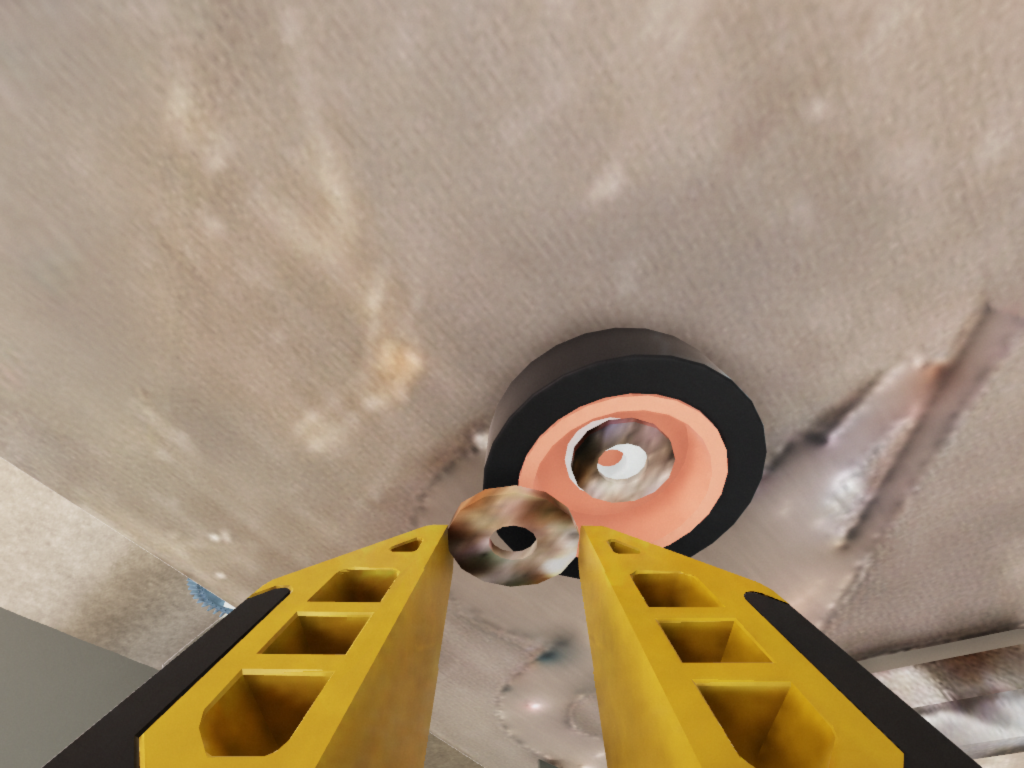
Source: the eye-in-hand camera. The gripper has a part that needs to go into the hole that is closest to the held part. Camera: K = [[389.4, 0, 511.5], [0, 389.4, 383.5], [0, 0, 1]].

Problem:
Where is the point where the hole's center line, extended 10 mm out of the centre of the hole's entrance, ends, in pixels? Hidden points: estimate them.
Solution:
(630, 517)
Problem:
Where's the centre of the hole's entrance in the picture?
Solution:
(620, 487)
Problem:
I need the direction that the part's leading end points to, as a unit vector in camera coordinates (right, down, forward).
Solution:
[0.01, -0.44, 0.90]
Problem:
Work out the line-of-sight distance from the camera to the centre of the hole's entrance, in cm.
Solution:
10.4 cm
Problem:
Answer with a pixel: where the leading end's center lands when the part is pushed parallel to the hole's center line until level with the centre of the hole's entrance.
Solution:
(513, 502)
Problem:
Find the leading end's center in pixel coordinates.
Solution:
(513, 535)
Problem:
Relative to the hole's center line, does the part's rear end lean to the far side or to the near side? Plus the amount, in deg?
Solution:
0 degrees
